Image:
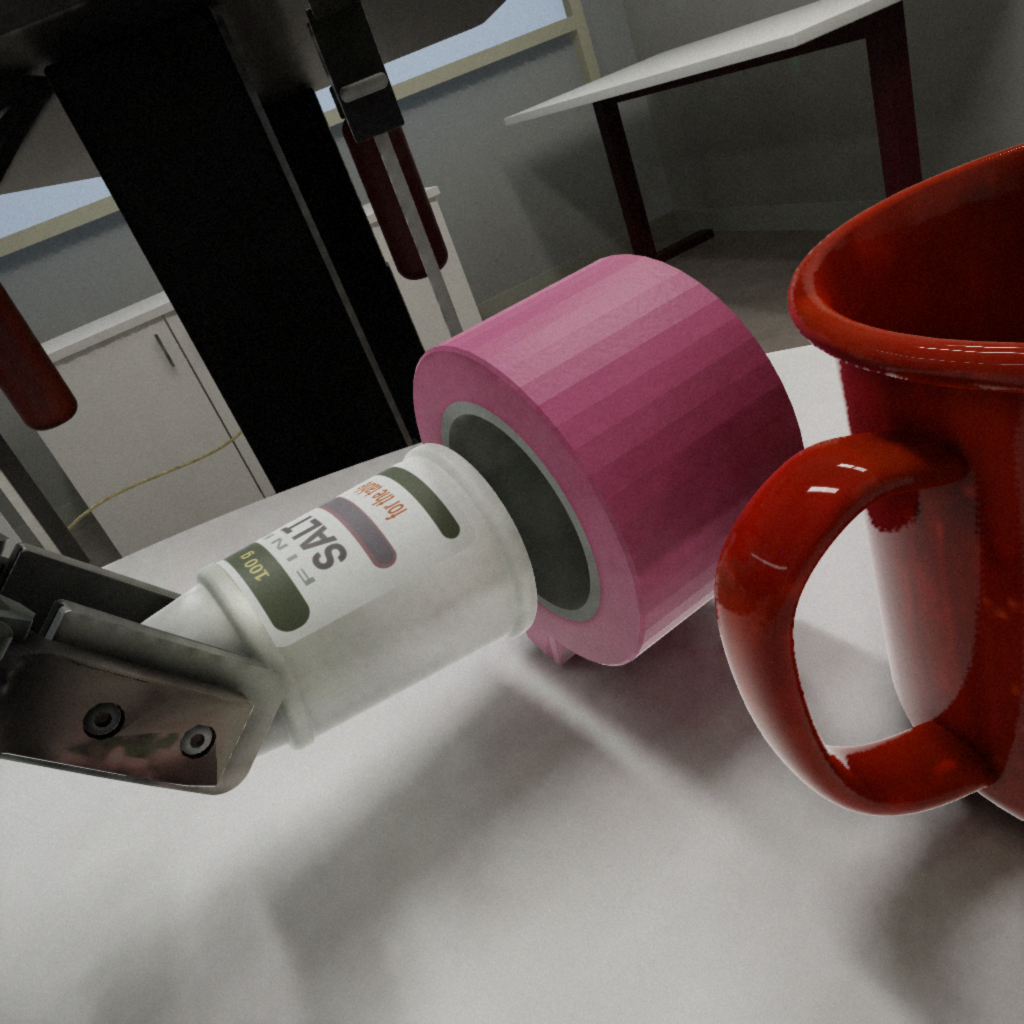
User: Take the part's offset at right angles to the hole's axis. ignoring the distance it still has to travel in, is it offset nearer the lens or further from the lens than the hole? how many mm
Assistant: further from the lens, 11 mm
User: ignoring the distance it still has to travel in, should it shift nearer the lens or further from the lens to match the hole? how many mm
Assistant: nearer the lens, 11 mm
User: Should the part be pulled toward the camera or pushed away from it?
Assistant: pulled
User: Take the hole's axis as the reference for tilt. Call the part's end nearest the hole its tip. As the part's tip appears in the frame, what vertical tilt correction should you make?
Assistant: Tip tilted up
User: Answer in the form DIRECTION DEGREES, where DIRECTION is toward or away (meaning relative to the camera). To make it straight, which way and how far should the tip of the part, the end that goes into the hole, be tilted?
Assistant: toward 4
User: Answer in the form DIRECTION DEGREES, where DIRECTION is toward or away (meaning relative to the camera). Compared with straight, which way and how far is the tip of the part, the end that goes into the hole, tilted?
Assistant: away 4
